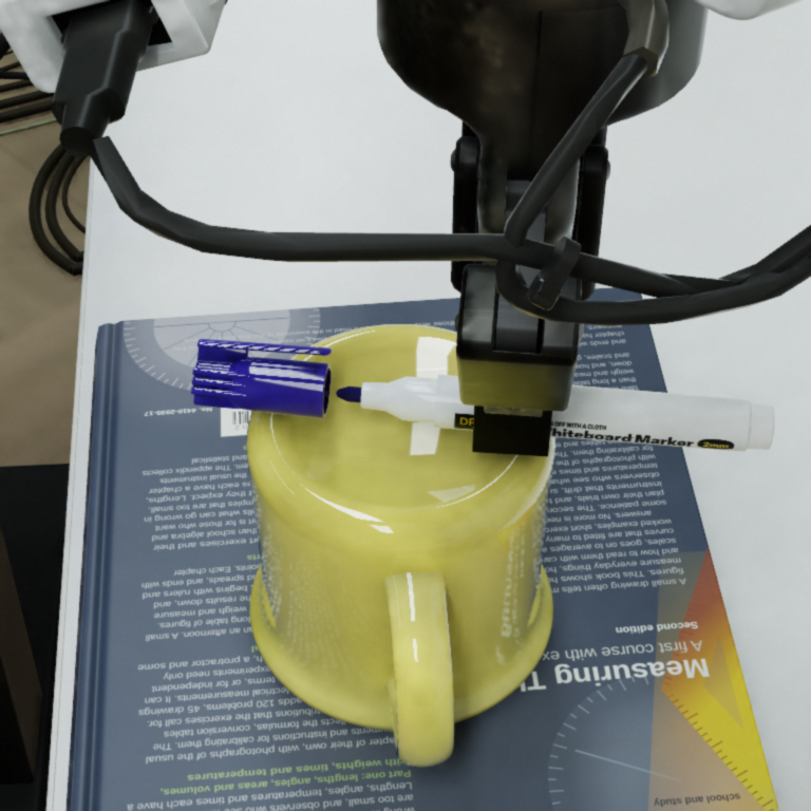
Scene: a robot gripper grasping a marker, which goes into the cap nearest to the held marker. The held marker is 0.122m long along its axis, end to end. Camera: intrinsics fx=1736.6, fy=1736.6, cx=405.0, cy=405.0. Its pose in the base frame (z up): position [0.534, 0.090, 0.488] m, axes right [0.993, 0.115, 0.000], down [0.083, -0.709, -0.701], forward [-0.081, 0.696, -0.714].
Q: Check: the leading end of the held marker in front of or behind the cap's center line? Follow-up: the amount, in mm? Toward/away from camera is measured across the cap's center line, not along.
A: Hard to tell from this view: probably between 11.0 mm in front and 1.0 mm behind. A closer look or another angle would help.
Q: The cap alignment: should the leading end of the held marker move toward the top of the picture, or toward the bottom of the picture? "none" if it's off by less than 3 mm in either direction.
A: none
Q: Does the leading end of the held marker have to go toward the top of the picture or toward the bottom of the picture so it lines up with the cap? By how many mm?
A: 0.3 mm up
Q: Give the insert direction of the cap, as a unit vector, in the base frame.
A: [-1.00, 0.00, 0.02]
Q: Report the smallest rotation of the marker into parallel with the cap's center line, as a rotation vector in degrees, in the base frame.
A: [0, 1, -1]
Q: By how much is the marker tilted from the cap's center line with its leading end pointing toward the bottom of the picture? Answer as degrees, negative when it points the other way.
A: 1.1
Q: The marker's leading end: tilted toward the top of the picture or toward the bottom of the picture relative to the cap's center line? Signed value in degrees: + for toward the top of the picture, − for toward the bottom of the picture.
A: -1.1
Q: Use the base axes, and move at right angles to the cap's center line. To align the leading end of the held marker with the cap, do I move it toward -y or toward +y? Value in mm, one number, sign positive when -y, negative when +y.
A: -1.3
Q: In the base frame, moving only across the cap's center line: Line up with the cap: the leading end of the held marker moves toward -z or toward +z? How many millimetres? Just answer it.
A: 0.9 mm -z
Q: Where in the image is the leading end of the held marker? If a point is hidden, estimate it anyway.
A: x=335, y=392
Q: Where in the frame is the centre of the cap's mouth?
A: x=326, y=391
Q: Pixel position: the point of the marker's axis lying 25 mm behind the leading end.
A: x=424, y=399
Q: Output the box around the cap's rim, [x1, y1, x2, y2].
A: [323, 368, 330, 414]
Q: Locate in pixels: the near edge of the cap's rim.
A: x=324, y=390
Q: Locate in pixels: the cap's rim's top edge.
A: x=329, y=367
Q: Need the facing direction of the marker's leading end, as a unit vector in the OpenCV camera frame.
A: [-0.99, -0.08, 0.06]
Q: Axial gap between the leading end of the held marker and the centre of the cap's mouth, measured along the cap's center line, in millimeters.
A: 2.7 mm
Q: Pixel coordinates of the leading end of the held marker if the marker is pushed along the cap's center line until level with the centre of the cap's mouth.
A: x=326, y=391
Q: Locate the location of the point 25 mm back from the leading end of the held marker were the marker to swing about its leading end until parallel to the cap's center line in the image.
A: x=423, y=401
